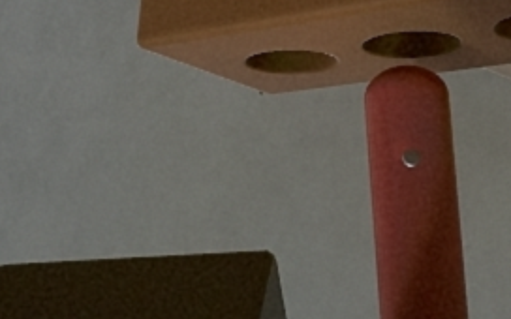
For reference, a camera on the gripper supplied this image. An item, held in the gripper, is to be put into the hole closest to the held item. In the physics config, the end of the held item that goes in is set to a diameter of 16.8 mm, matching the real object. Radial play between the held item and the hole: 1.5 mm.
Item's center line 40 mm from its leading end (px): (421,291)
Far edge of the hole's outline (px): (412,57)
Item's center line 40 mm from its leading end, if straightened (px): (418,292)
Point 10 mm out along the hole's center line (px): (414,94)
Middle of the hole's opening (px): (411,44)

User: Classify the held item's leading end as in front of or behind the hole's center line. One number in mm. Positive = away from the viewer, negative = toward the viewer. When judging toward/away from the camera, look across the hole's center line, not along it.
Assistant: -2
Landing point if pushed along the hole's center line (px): (402,43)

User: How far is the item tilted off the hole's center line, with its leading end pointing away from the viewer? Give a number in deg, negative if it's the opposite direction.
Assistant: 1
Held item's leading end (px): (404,68)
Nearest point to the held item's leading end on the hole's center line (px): (413,69)
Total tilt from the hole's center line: 2 degrees
